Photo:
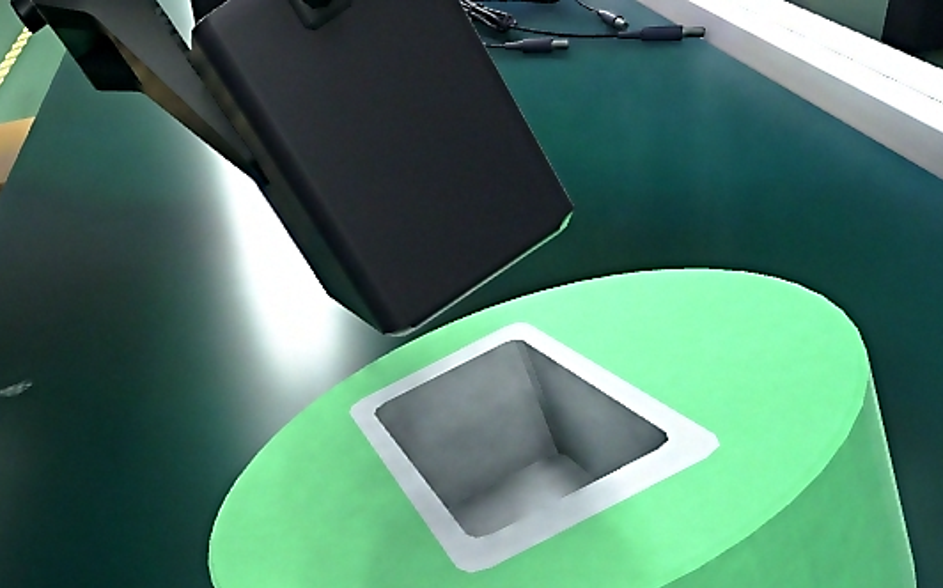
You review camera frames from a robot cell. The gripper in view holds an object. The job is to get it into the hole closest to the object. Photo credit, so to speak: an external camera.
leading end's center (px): (435, 267)
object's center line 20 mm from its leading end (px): (357, 139)
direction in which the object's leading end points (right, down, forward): [0.54, 0.80, 0.26]
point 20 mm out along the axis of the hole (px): (450, 302)
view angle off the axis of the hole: 63 degrees
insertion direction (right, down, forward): [0.41, 0.83, 0.38]
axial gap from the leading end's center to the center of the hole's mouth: 26 mm
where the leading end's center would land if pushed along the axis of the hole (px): (498, 421)
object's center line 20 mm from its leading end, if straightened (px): (379, 129)
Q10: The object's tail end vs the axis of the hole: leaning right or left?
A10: left
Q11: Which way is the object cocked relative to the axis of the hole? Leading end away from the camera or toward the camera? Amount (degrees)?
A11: 5 degrees toward
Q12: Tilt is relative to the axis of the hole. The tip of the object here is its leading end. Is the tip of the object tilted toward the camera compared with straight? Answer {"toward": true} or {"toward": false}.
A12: {"toward": true}
